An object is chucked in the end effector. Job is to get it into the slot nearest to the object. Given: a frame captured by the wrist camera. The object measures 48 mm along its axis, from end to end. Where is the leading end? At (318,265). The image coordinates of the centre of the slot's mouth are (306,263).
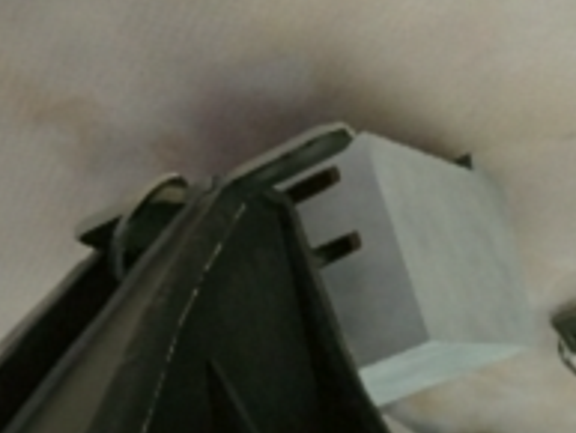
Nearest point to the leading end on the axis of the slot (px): (302,263)
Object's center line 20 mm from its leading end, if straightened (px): (244,255)
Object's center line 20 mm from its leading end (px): (241,240)
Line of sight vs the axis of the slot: 33°
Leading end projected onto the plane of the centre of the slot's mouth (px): (321,266)
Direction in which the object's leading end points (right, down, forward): [0.58, 0.28, 0.77]
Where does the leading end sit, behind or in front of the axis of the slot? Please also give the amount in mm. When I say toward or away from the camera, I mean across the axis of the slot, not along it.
3 mm in front
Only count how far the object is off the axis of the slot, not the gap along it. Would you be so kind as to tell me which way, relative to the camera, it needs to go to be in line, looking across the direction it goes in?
Away from the camera
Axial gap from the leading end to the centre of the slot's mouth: 1 mm
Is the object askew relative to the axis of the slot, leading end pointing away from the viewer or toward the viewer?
Toward
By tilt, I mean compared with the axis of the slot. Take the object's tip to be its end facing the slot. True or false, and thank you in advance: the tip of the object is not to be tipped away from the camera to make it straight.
False
